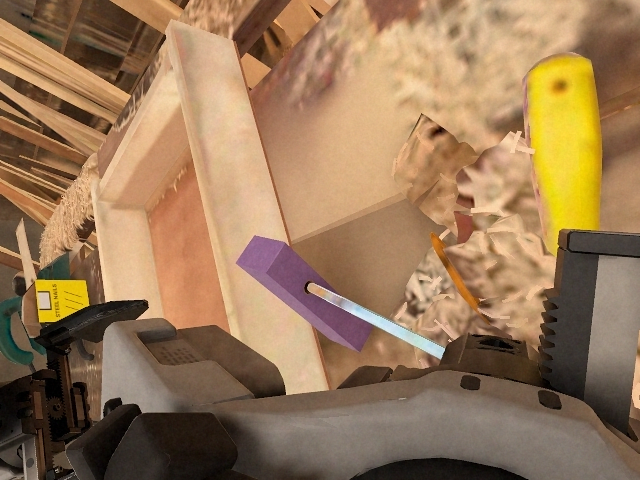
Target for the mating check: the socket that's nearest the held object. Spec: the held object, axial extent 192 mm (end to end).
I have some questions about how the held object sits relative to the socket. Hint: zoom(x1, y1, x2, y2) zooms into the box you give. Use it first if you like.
zoom(270, 230, 370, 330)
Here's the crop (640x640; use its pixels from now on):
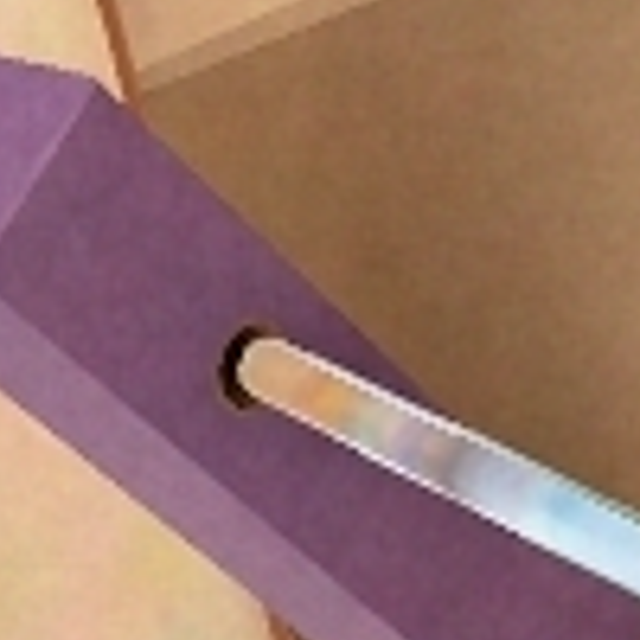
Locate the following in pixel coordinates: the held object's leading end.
[260, 364]
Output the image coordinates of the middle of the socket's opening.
[252, 366]
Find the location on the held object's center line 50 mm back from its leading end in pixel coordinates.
[472, 470]
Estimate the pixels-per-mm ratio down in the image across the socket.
9.3
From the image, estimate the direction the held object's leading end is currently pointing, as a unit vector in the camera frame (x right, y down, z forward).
[-0.41, -0.09, 0.91]
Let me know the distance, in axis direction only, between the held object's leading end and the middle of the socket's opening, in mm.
1.0 mm
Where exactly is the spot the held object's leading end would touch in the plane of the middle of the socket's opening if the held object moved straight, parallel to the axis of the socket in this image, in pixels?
[254, 362]
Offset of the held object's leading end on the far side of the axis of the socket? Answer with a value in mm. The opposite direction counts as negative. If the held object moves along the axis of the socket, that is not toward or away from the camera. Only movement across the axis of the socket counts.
0.2
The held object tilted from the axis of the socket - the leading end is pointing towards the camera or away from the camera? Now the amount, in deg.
away, 18.0°
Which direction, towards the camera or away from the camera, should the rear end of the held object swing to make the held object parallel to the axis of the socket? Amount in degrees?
away, 18.0°
